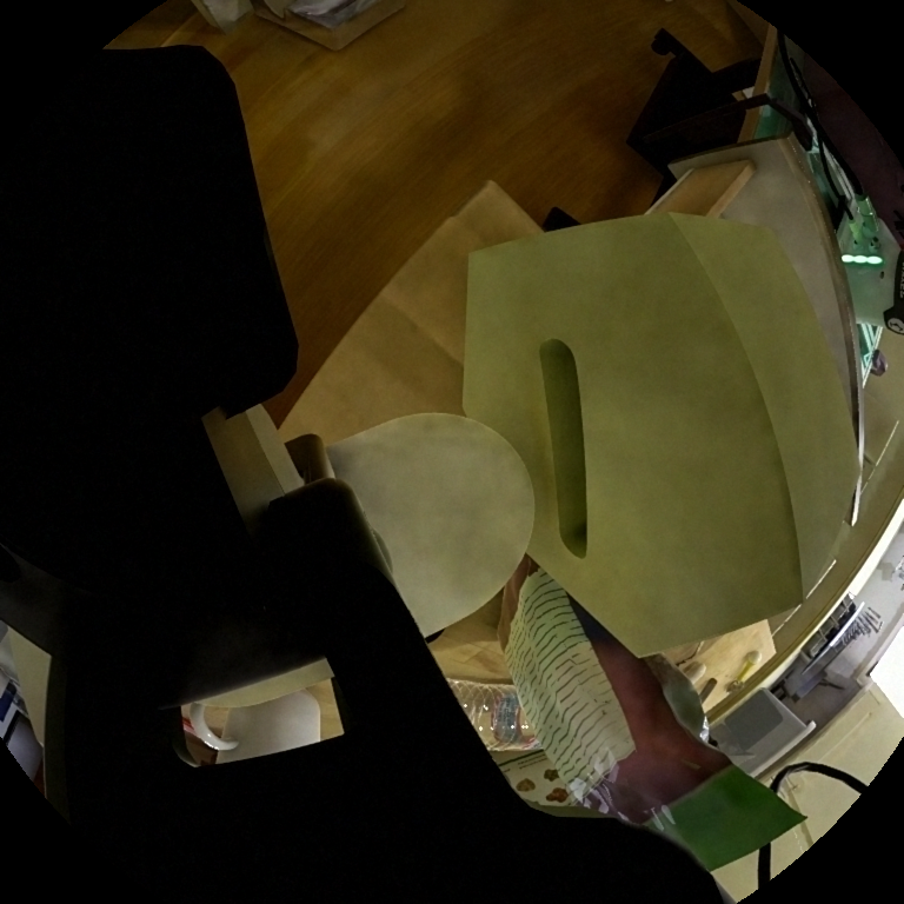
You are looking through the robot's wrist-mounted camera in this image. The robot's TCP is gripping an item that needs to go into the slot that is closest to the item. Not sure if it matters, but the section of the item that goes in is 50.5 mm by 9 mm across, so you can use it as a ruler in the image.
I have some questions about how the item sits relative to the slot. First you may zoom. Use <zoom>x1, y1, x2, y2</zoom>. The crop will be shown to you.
<zoom>380, 270, 750, 640</zoom>
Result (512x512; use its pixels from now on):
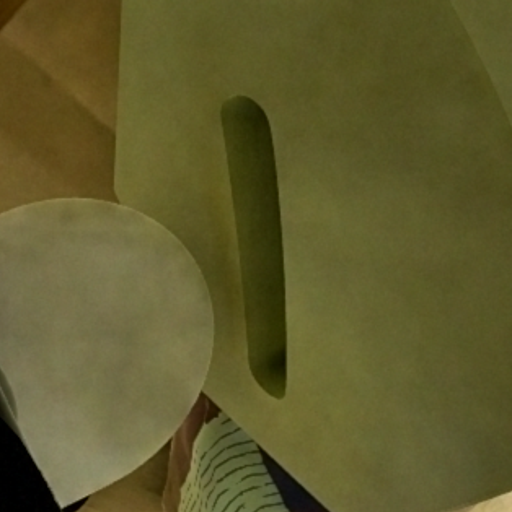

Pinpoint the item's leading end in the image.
(206,297)

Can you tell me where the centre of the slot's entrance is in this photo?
(261,269)

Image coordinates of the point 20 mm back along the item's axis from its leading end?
(97,353)

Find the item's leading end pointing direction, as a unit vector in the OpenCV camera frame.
[0.88, -0.39, 0.29]

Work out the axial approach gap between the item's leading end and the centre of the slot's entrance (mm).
5.2

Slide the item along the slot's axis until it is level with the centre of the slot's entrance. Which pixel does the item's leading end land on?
(231,285)

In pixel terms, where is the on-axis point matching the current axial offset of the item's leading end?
(233,283)

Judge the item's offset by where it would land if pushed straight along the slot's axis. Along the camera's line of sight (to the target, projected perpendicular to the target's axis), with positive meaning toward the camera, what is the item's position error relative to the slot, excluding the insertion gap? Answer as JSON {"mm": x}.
{"mm": -10.7}

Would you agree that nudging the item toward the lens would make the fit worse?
No

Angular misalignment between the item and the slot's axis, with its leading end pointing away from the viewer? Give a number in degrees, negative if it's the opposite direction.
0.6

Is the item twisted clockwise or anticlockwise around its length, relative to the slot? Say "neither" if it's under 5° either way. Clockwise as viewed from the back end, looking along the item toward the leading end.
neither

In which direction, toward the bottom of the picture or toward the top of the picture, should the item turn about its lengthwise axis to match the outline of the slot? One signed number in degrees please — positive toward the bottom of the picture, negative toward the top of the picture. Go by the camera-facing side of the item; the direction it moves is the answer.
3.7
